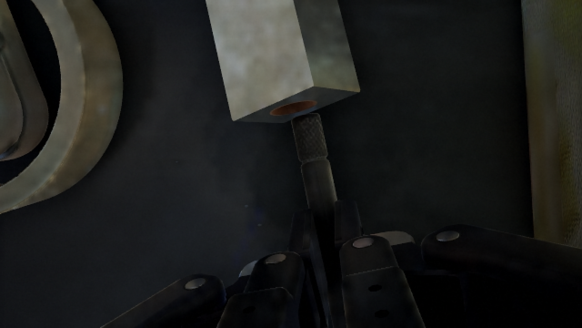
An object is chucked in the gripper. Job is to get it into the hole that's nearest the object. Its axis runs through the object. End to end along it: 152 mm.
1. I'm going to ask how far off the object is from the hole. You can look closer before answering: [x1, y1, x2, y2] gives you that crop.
[210, 60, 380, 230]
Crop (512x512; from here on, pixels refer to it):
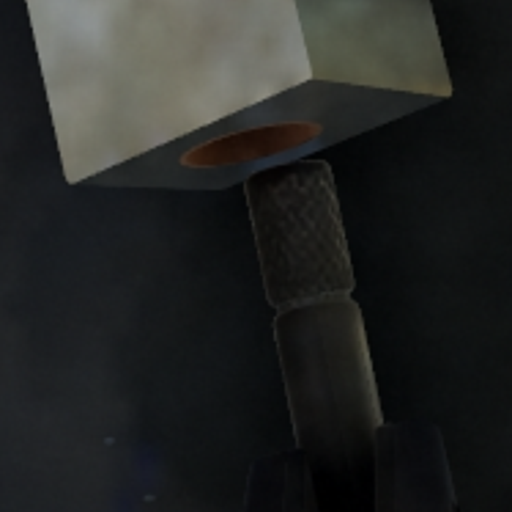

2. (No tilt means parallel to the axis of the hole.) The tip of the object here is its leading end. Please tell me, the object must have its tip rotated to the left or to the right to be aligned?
To the left.

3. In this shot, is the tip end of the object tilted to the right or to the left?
It's tilted to the right.

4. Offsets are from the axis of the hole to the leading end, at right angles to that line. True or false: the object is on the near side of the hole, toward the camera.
False

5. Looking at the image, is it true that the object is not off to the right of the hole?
No

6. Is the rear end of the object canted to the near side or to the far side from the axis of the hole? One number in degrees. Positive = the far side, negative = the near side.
4

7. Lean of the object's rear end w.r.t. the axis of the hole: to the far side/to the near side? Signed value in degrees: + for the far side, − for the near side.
4

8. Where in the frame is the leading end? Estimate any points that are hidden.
x=285, y=168

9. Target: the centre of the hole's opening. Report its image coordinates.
x=250, y=145

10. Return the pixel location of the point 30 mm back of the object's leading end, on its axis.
x=344, y=453

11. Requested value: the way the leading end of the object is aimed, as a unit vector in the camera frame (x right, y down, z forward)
[-0.20, -0.98, 0.07]

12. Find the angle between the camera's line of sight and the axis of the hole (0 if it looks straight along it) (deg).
77°

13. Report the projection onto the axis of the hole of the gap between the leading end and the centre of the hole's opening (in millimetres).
1 mm

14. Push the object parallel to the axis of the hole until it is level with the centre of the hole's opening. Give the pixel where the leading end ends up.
x=282, y=156
